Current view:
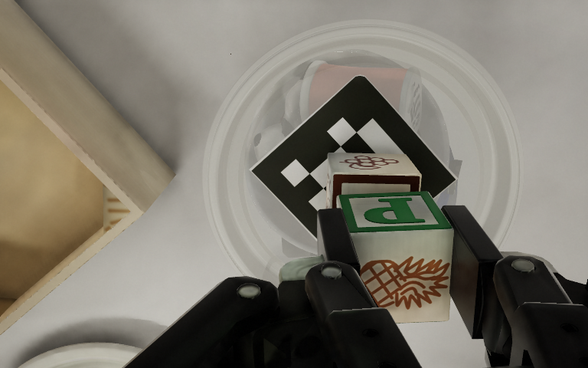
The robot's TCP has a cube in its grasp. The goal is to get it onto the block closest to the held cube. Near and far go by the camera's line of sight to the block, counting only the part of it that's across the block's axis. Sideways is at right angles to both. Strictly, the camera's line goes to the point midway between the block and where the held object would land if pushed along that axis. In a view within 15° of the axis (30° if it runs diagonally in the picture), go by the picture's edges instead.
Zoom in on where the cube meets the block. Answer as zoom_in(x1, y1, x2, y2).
zoom_in(280, 148, 500, 368)
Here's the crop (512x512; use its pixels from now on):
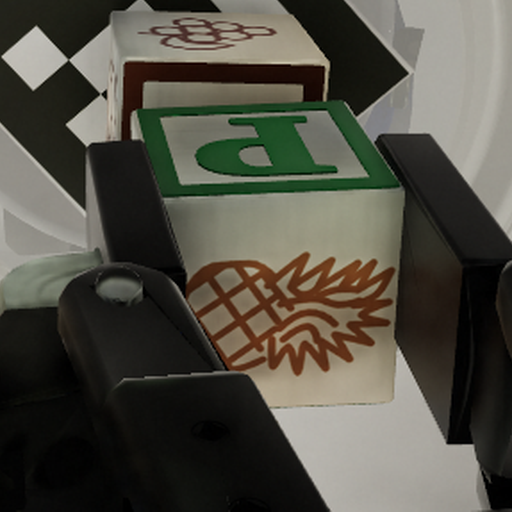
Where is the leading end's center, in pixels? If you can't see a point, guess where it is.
[236, 200]
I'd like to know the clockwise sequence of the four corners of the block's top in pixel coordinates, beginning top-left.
[118, 55], [332, 60], [315, 257], [110, 253]
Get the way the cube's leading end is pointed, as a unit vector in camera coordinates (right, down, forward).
[-0.02, -0.34, 0.94]
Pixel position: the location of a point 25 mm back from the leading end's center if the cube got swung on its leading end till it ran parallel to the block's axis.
[264, 275]
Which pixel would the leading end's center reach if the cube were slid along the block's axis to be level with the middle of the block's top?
[232, 189]
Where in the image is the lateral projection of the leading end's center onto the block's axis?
[223, 170]
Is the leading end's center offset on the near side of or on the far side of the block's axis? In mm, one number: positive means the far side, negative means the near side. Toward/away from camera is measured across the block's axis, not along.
5.0
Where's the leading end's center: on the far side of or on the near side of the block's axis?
far side
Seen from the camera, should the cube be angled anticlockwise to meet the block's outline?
No
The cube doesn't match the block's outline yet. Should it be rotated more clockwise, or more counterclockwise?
It should be rotated more clockwise.
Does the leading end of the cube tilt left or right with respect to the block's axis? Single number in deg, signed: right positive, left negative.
0
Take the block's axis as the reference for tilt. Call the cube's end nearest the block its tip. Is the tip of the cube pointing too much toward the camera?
Yes
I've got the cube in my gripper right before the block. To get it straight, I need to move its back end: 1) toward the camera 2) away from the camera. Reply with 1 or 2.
1
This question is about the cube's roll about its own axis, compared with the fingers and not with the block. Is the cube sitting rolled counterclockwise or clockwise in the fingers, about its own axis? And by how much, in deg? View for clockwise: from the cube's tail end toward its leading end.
counterclockwise, 1°
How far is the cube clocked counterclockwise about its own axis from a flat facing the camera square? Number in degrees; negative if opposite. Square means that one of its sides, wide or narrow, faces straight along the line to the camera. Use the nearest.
-20
